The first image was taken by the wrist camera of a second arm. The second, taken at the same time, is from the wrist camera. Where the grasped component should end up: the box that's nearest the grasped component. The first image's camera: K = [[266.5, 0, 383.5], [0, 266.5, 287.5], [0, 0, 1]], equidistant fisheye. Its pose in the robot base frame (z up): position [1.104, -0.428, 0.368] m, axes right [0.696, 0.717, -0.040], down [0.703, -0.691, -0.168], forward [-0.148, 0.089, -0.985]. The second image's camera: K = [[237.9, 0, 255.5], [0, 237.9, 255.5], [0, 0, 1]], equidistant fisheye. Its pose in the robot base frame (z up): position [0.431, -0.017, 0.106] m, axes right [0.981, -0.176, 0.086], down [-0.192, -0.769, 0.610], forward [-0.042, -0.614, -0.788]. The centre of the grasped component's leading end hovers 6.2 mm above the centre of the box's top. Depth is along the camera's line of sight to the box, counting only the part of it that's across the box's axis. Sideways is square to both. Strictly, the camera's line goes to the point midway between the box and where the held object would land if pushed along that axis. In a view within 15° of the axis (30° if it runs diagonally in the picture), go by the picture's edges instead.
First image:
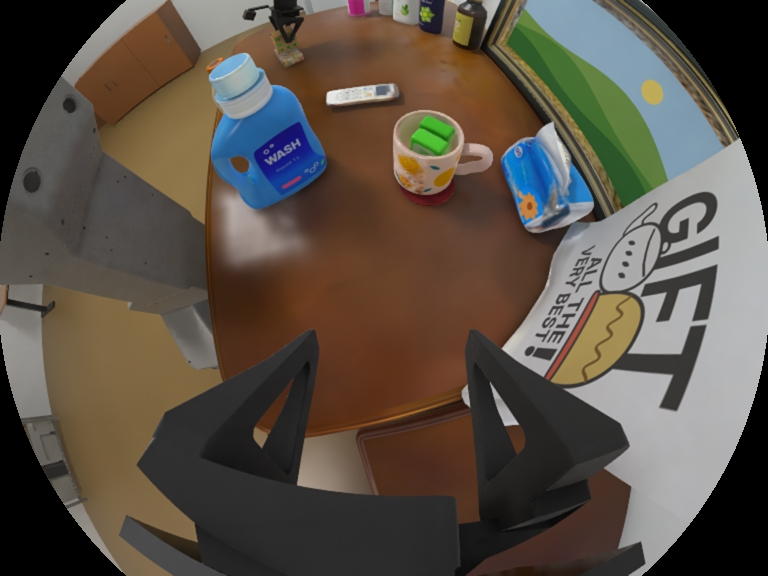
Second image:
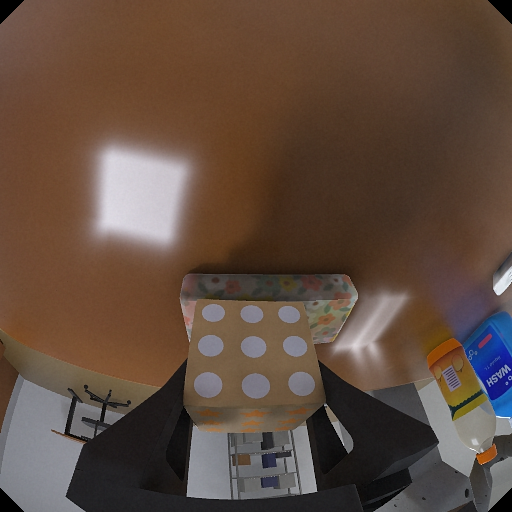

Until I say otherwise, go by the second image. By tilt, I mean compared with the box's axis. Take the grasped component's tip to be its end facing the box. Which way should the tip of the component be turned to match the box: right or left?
Left
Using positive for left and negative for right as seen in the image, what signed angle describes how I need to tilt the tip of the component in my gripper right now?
2°
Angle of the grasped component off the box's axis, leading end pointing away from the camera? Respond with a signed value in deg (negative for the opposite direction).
+1
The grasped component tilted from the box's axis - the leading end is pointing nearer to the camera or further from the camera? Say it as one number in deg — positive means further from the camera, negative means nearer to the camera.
+1
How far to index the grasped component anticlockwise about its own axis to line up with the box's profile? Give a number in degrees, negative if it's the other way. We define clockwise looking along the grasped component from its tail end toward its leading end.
0
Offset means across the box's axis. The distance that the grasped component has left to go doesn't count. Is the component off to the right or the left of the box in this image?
The left
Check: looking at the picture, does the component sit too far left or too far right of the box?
Too far left
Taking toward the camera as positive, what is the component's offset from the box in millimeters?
7.8 mm
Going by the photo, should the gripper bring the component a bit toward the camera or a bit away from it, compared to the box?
A bit away from the camera, 7.8 mm.
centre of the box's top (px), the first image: (287, 51)
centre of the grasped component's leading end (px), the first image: (287, 47)
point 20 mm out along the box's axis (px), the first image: (285, 45)
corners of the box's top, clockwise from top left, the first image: (273, 49), (291, 42), (302, 53), (282, 61)
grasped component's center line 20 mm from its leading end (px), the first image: (285, 41)
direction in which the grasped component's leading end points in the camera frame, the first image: [0.05, 0.20, 0.98]
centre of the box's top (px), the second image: (270, 326)
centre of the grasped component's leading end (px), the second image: (247, 330)
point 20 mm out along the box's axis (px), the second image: (274, 354)
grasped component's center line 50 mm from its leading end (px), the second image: (250, 414)
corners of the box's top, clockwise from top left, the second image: (179, 297), (360, 295), (333, 342), (190, 348)
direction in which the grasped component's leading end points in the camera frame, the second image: [-0.05, -0.61, 0.79]
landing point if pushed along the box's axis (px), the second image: (246, 322)
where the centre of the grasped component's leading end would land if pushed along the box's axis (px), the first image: (287, 48)
